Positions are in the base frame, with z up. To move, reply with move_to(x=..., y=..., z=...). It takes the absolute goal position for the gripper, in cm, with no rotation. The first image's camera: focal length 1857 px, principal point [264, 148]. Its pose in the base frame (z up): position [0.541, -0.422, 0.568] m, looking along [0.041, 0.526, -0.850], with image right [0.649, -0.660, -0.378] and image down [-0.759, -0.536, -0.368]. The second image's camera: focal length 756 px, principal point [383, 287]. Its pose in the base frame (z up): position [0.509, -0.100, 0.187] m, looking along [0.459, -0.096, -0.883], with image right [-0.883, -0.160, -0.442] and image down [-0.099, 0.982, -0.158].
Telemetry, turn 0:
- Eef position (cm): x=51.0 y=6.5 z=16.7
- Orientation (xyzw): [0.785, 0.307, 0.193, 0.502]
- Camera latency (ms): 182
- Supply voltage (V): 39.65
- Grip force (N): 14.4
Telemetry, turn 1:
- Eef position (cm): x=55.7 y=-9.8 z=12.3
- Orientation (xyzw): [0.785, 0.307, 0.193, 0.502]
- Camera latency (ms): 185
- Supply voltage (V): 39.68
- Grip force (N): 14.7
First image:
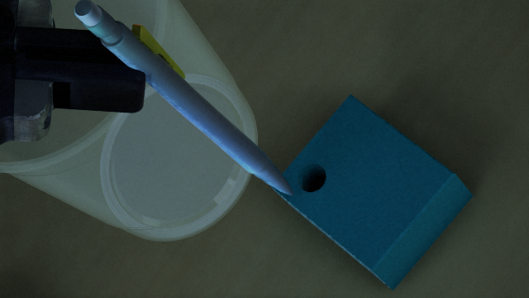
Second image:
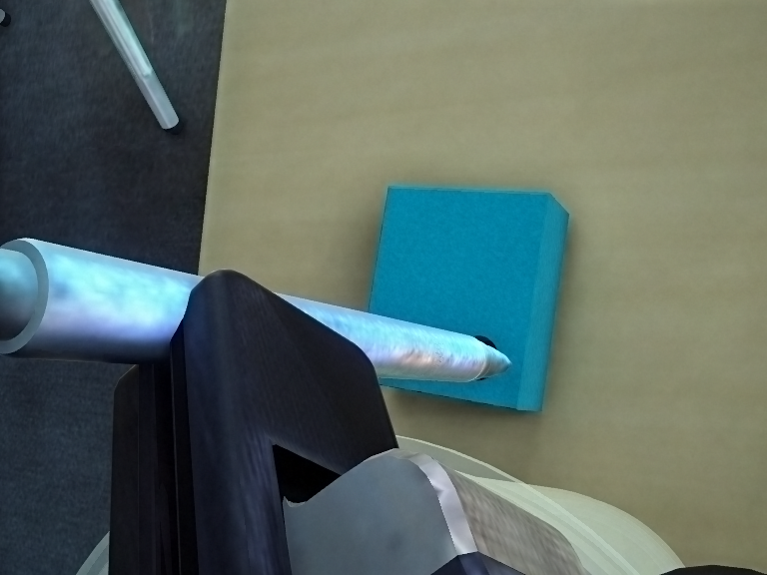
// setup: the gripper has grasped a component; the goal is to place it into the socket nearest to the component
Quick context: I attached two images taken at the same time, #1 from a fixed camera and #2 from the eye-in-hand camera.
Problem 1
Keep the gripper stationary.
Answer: move_to(x=55.7, y=-9.8, z=12.3)

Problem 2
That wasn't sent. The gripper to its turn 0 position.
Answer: move_to(x=51.0, y=6.5, z=16.7)

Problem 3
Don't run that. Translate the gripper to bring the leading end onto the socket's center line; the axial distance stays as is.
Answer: move_to(x=56.6, y=-9.8, z=12.3)
